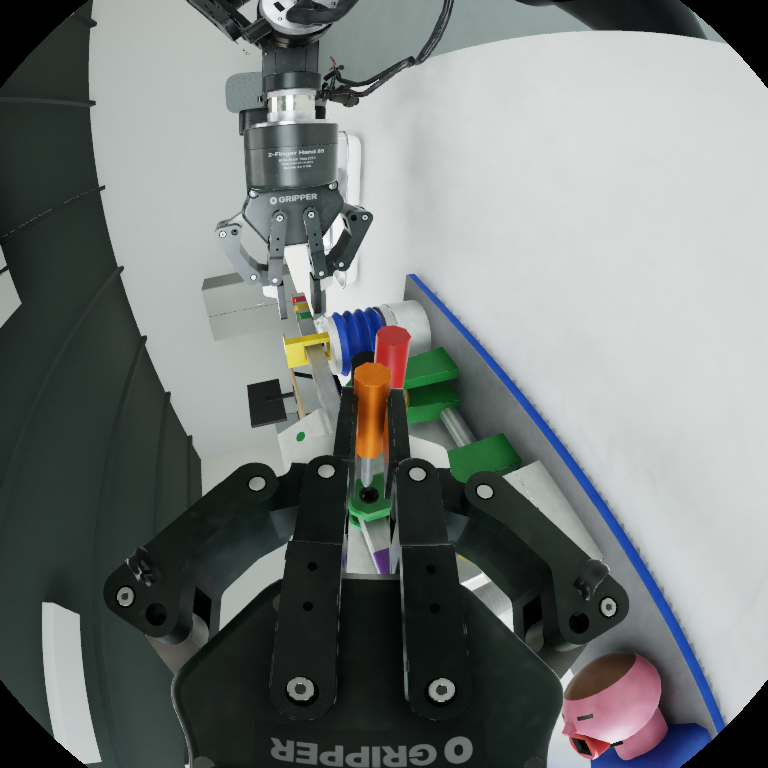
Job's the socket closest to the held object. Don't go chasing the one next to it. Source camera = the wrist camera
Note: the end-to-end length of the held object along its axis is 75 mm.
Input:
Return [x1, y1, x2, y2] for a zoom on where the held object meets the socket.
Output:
[330, 440, 430, 540]
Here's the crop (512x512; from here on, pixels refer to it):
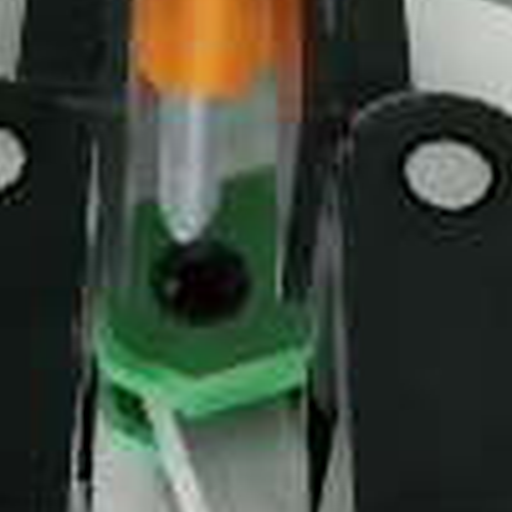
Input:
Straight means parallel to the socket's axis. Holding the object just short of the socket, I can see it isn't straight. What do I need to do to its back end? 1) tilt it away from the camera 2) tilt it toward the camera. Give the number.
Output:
2
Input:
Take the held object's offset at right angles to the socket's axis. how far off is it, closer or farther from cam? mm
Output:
farther, 2.2 mm
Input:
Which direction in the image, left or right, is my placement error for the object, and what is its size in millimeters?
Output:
Left, 1.8 mm
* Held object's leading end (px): [186, 230]
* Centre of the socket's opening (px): [199, 282]
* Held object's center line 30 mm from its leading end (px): [196, 54]
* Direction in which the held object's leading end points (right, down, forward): [-0.07, 0.75, 0.66]
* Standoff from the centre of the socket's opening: 7.4 mm
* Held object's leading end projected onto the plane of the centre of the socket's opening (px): [184, 262]
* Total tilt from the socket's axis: 3.2°
